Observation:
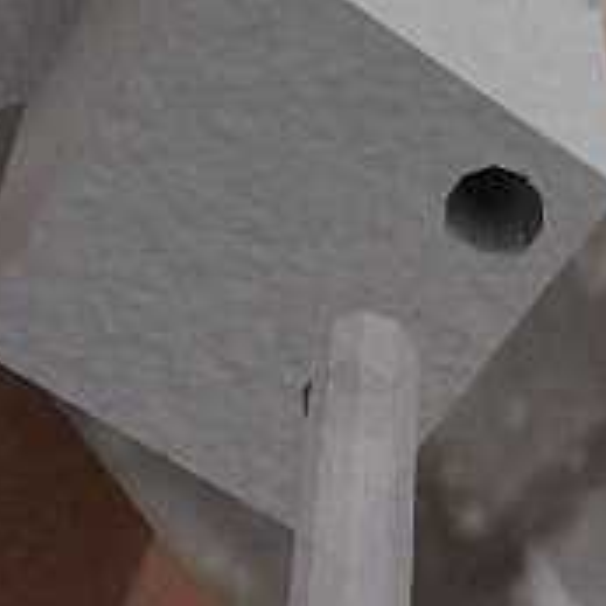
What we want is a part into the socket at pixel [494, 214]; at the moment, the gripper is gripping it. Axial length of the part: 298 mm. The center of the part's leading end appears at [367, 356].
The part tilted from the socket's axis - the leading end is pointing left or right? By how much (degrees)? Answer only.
right, 0.9 degrees
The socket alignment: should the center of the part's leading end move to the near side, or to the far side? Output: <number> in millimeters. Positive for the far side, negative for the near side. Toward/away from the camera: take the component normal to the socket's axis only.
4.4
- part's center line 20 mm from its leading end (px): [356, 520]
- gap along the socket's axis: 30.4 mm
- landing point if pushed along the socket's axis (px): [374, 160]
